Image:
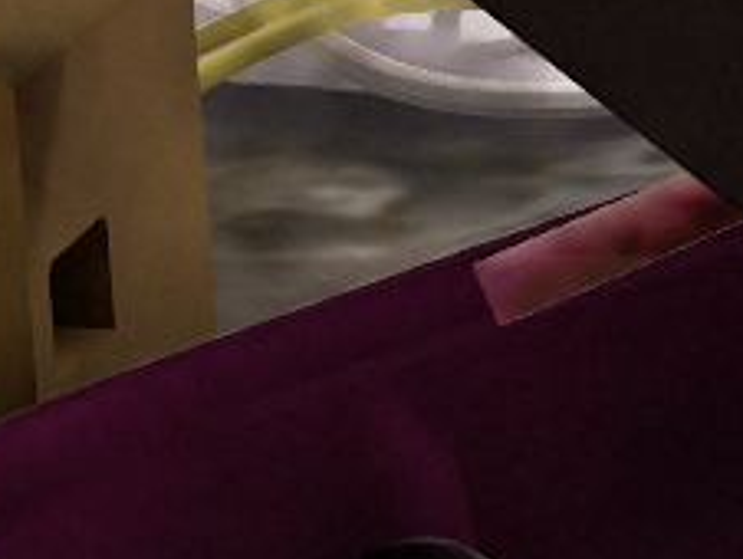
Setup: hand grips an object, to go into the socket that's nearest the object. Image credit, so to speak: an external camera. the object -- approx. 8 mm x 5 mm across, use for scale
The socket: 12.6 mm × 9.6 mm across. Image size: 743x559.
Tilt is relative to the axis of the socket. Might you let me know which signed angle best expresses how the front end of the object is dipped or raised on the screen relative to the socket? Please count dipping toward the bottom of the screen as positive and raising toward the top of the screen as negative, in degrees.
+26°
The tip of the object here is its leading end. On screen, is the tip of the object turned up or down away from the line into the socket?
down
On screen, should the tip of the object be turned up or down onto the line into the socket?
up
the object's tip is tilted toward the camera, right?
yes
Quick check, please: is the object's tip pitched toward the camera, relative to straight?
Yes
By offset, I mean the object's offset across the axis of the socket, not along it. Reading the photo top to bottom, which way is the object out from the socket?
Toward the top
